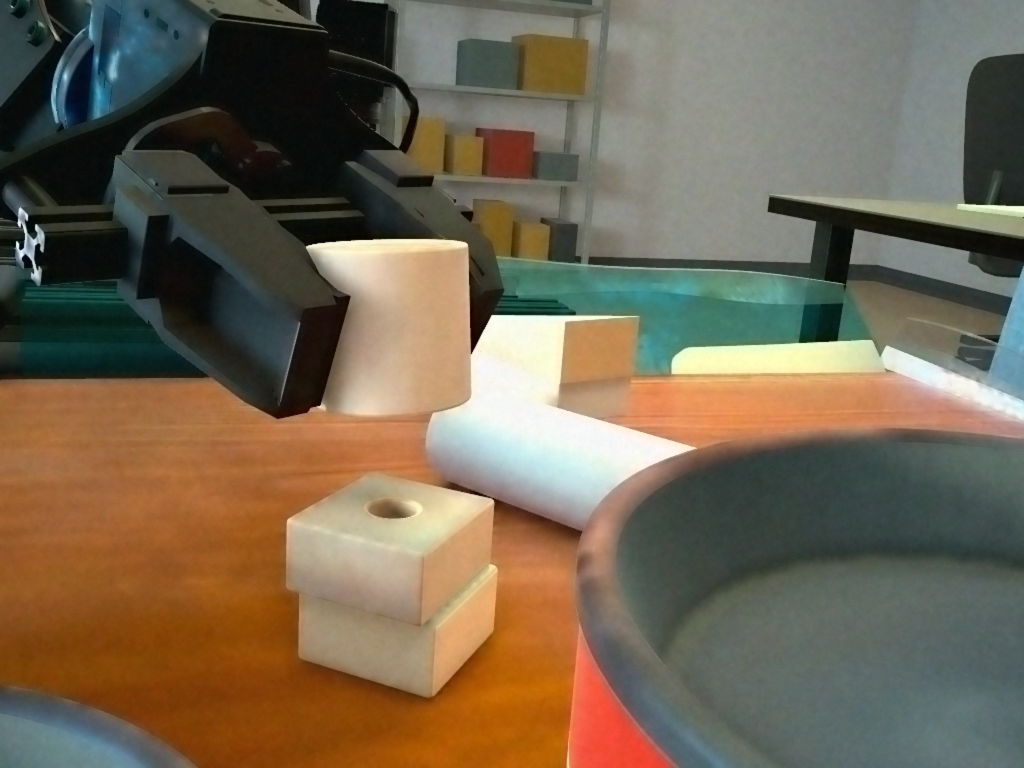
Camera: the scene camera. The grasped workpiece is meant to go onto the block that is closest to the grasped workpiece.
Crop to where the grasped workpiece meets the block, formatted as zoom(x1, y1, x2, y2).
zoom(140, 150, 660, 670)
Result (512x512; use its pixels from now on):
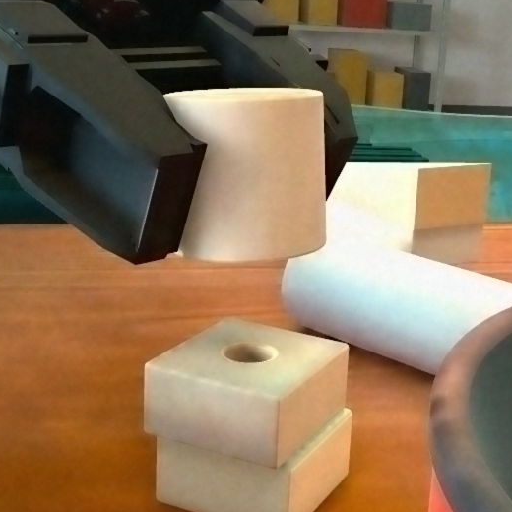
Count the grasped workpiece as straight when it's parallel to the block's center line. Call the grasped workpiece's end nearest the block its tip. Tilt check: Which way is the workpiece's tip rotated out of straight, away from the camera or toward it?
The tip is rotated 3° toward the camera.
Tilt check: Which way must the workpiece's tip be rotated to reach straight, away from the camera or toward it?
The tip must be rotated 3° away from the camera.
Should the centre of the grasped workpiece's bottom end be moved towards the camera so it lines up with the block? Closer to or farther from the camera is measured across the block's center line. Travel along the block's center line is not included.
yes
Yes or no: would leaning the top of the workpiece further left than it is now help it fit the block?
no
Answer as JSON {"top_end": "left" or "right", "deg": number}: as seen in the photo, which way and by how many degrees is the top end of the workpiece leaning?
{"top_end": "left", "deg": 4}
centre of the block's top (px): [251, 352]
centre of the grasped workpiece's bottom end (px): [249, 245]
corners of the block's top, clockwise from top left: [141, 363], [227, 315], [351, 342], [280, 398]
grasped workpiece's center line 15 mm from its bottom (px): [246, 168]
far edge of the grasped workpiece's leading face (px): [250, 229]
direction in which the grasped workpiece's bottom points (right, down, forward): [0.01, 0.98, 0.21]
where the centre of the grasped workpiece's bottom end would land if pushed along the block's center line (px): [245, 349]
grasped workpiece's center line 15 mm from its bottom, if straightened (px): [252, 169]
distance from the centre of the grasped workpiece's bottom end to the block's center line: 0.2 cm
